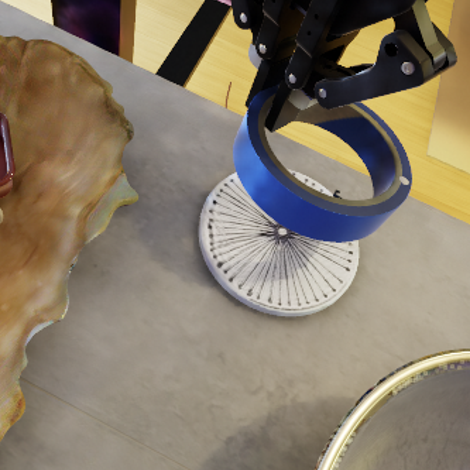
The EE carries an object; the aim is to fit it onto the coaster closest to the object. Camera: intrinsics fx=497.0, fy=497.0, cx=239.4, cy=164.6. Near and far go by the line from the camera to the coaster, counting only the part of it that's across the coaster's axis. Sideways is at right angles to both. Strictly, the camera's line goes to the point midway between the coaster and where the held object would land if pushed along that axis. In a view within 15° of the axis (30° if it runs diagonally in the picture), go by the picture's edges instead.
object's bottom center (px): (312, 170)
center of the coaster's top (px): (281, 231)
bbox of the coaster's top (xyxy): [200, 165, 359, 311]
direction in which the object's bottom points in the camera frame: [-0.30, 0.62, 0.72]
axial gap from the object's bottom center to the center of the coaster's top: 52 mm
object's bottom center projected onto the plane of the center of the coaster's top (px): (286, 217)
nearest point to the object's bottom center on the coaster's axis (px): (308, 185)
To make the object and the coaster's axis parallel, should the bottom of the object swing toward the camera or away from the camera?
away
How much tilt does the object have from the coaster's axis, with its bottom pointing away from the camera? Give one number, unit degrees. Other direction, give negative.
-5
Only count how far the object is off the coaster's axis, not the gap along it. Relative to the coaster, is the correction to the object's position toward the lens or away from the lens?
Toward the lens
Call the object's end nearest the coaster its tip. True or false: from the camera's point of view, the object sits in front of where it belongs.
False
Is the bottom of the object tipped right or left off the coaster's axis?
left
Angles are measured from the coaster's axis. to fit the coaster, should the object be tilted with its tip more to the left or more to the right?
right
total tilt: 6°
